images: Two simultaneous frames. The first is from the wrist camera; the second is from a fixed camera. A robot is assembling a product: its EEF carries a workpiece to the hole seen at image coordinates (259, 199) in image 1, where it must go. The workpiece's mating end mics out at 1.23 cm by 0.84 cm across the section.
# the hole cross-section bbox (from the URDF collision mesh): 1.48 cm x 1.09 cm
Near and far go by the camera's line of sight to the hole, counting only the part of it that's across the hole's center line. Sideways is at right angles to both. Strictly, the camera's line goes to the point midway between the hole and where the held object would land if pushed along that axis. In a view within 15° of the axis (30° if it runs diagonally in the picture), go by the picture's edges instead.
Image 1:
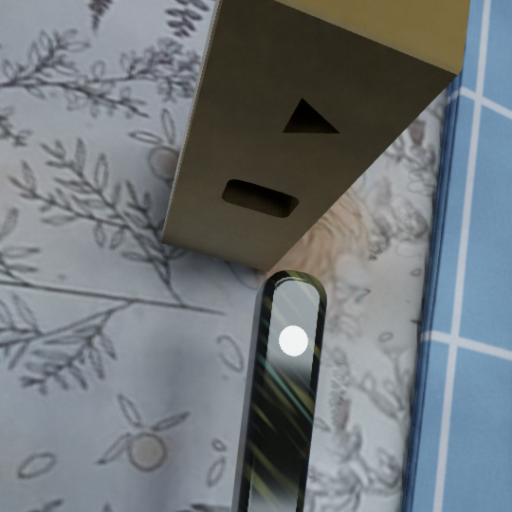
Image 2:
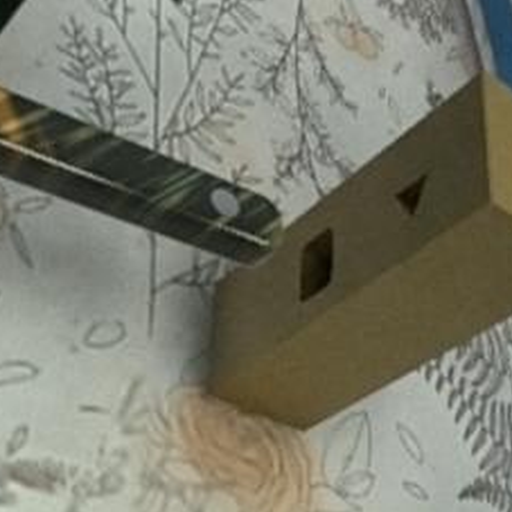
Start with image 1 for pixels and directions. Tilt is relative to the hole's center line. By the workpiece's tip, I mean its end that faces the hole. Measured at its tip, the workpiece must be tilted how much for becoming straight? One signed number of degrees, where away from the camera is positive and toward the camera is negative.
+4°
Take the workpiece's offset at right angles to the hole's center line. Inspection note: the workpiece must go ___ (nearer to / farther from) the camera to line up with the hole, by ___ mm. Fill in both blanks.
Farther from, 6.9 mm
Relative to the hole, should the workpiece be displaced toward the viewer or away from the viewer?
Away from the viewer
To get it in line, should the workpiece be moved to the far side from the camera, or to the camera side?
To the far side from the camera, 6.9 mm.
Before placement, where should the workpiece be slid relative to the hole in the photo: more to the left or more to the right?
It should be slid more to the left.
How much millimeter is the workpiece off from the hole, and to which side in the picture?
9.1 mm to the right
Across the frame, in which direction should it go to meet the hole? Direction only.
left
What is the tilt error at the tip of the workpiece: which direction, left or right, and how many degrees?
Left, 3°
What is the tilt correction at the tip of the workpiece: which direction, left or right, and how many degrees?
Right, 3°
